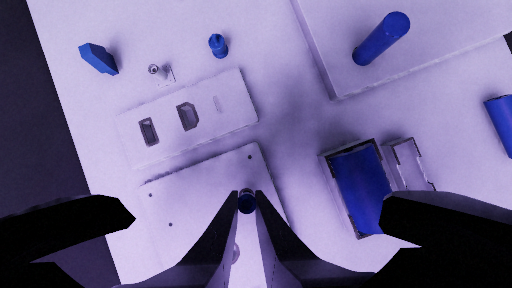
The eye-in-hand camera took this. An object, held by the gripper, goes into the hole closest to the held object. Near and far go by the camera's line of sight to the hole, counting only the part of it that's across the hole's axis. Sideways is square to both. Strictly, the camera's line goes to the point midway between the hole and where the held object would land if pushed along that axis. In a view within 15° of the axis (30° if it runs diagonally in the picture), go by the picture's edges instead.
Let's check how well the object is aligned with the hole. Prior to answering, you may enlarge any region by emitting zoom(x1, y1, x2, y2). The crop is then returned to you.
zoom(200, 150, 300, 250)
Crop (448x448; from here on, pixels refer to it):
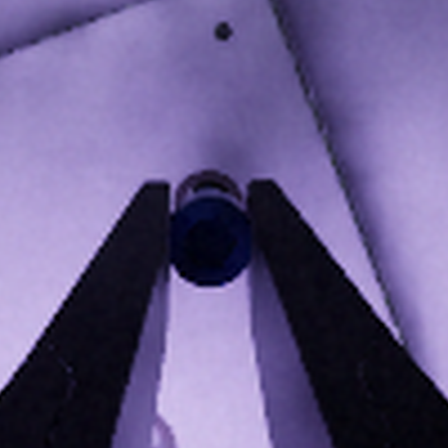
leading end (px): (207, 209)
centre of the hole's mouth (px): (208, 204)
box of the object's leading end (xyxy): [184, 186, 230, 233]
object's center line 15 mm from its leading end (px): (206, 225)
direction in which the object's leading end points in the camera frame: [-0.05, 0.13, 0.99]
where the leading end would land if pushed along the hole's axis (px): (210, 201)
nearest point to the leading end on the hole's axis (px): (205, 212)
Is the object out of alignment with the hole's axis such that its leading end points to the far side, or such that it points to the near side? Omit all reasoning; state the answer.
far side
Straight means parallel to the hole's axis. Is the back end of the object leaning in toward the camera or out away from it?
toward
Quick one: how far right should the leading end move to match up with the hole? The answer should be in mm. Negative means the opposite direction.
-0.2
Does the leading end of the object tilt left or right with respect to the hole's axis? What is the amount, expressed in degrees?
3° left
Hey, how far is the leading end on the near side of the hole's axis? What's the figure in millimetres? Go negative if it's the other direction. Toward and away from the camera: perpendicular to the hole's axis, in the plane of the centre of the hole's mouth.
+0.6
